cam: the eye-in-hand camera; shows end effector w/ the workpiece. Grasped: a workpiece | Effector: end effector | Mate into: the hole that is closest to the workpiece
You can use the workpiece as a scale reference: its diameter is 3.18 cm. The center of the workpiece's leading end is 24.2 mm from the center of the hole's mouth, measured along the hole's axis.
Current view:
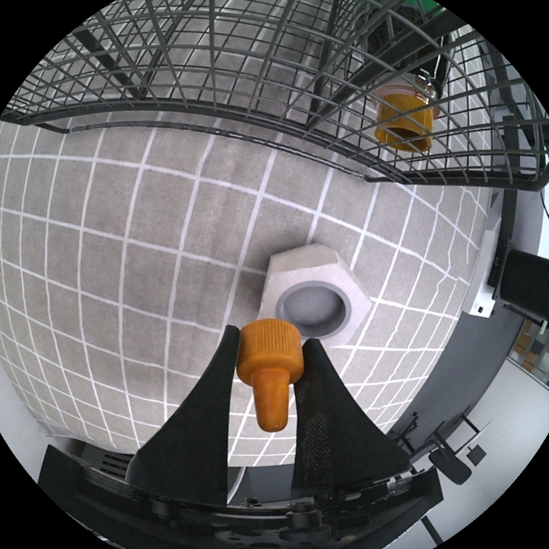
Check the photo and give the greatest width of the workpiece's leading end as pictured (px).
64
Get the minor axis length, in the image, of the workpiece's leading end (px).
42
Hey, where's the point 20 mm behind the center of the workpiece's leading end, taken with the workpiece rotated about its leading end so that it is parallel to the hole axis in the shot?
(261, 373)
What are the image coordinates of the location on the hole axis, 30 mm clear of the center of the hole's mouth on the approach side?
(313, 353)
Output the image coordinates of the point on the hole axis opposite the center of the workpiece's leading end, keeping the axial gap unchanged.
(313, 344)
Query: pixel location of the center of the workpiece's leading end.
(268, 341)
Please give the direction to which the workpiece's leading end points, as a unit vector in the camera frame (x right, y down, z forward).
[-0.06, -0.52, 0.85]
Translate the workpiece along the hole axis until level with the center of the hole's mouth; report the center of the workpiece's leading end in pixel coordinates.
(275, 311)
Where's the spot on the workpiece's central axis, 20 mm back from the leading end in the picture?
(270, 375)
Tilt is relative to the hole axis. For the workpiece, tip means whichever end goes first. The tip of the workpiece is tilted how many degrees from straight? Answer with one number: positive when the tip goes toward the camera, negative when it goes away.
+3°
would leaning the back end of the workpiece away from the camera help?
no
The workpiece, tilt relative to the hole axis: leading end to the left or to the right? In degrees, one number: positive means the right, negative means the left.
-11
